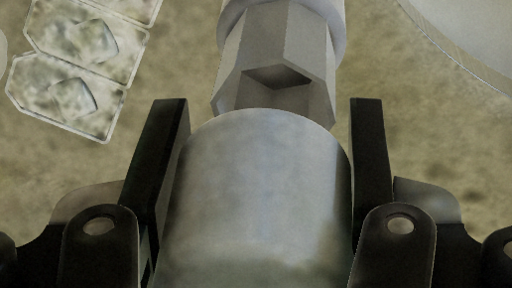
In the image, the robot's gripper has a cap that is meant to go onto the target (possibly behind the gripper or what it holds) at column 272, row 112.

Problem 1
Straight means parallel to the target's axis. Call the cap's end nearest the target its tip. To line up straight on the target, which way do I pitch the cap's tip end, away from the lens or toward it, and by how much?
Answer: Away from the lens, 5°
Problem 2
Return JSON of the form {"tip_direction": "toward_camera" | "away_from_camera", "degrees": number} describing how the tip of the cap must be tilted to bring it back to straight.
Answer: {"tip_direction": "away_from_camera", "degrees": 5}
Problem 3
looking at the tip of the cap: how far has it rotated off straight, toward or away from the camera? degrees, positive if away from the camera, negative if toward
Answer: -5°
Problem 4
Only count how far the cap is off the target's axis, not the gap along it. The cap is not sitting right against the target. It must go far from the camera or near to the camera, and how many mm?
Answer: Far from the camera, by 4.3 mm.
